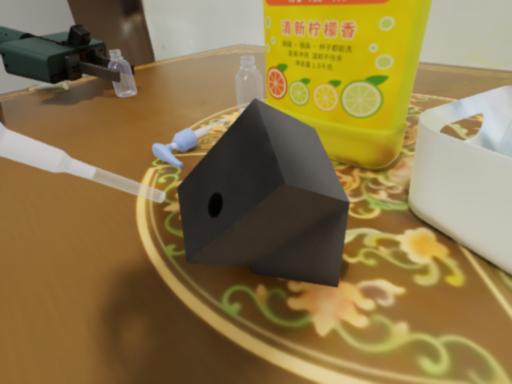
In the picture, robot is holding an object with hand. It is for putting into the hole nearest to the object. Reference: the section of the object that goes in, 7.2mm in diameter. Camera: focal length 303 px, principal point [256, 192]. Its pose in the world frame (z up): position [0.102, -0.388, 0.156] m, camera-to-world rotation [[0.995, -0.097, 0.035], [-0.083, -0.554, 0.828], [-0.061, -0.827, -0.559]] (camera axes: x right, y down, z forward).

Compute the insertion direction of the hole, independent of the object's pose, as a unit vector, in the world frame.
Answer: [0.75, 0.37, -0.55]

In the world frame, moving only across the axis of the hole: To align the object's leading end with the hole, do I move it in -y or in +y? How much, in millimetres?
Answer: +y, 3 mm

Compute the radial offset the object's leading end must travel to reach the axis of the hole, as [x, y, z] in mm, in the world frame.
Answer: [-1.8, 3.0, -0.4]

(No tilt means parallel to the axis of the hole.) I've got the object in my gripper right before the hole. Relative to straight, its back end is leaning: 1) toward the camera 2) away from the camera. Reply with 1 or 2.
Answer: 1

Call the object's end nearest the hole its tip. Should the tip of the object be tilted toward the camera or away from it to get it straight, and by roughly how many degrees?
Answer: Toward the camera, 3°

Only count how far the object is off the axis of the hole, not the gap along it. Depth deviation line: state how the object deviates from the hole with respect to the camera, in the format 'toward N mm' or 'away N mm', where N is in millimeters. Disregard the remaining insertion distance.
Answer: toward 3 mm

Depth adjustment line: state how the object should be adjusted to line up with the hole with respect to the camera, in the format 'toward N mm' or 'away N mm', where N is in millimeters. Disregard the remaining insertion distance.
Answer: away 3 mm

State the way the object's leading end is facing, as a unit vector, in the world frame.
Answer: [0.67, 0.31, -0.67]

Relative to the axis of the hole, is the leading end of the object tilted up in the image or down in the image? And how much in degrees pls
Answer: Down, 8°

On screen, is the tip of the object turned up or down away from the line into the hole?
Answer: down

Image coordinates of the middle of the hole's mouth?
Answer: [215, 205]

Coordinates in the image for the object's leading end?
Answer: [162, 197]

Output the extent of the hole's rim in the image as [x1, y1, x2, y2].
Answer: [208, 192, 222, 217]

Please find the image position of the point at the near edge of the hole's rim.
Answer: [222, 206]

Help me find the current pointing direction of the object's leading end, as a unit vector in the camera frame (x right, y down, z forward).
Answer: [0.68, 0.32, 0.66]

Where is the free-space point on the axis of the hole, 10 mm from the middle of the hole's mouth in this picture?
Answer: [196, 201]

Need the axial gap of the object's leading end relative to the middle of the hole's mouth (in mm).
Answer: 28 mm

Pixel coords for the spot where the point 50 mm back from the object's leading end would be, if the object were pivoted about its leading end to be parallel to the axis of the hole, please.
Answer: [4, 169]

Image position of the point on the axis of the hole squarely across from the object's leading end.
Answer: [159, 194]

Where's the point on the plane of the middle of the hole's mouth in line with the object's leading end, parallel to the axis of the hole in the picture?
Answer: [218, 207]
